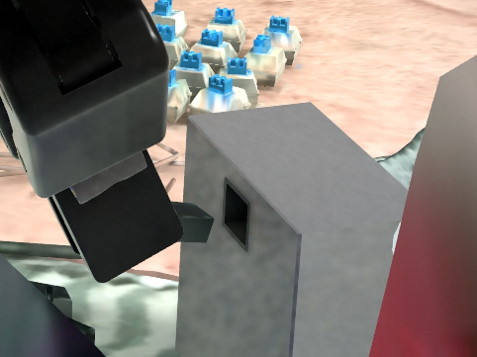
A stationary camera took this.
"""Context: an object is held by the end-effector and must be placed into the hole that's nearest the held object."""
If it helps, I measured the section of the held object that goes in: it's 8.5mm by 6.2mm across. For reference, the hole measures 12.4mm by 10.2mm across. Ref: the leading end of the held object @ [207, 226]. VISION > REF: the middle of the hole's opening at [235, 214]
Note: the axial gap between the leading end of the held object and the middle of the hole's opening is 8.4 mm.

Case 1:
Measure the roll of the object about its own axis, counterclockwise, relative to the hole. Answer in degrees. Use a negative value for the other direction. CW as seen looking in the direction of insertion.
-4
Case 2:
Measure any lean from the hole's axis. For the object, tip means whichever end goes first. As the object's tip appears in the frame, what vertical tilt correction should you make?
Tip tilted up
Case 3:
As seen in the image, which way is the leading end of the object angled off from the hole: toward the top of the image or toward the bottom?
bottom
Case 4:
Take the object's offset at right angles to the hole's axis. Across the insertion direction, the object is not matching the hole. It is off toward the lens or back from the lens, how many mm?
Toward the lens, 3 mm.
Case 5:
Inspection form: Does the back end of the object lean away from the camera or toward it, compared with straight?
The back end leans 8° toward the camera.
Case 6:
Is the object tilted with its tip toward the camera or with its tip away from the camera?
It's tilted 8° with its tip away from the camera.
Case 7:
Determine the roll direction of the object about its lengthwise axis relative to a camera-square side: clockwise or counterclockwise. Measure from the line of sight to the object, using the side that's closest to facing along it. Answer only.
clockwise
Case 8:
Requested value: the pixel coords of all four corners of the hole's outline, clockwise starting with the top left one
[226, 182], [248, 205], [245, 246], [224, 222]
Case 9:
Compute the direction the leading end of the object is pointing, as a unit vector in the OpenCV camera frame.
[0.87, 0.12, 0.47]
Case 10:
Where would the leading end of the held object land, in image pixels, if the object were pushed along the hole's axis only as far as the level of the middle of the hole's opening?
[242, 221]
